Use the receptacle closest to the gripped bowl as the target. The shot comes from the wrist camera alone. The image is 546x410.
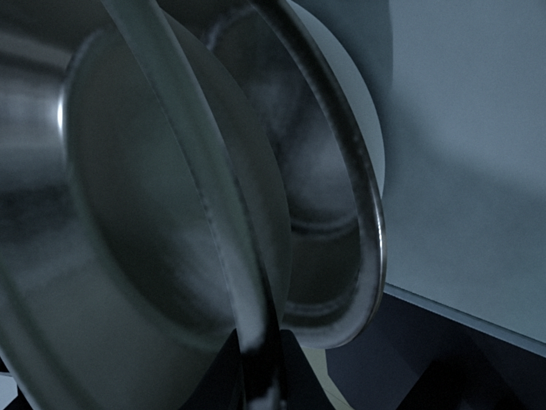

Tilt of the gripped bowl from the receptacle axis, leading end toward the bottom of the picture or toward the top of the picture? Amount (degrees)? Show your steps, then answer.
Leading end at (161, 199)
50 mm back along its center line: (63, 235)
If it were straight, that would be at (64, 253)
The difference has a component of 15.7 px toward the top of the picture
At about 2.4 px/mm, that's 15.7 / 2.4 = 6.5 mm
Its back end leans asin(6.5 / 50) = 7° that way, so its leading end points toward the bottom of the picture
Final answer: 7 degrees down

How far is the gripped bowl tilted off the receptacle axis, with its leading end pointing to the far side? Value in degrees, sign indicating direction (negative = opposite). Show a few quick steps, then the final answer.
If it were straight, the gripped bowl would be seen about 72° from end-on
It's seen about 57° from end-on
Its back end leans 72 - 57 = 15° to the near side, so its leading end points to the far side
Final answer: 15

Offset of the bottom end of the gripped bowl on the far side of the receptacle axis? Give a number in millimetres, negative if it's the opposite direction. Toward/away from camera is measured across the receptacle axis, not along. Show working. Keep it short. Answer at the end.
Leading end at (161, 199), receptacle at (199, 174)
Gap along the axis ≈ 35.3 mm
Pushed straight in, it lands at (217, 169)
Its miss has a component of 17.7 px to the near side
Scale that way ≈ 0.75 px/mm
Offset = 17.7 / 0.75 = 23.6 mm
Final answer: -23.6

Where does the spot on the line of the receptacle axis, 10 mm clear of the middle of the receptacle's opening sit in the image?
(185, 182)

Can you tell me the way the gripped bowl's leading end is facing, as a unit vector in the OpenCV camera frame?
[0.61, -0.31, 0.73]
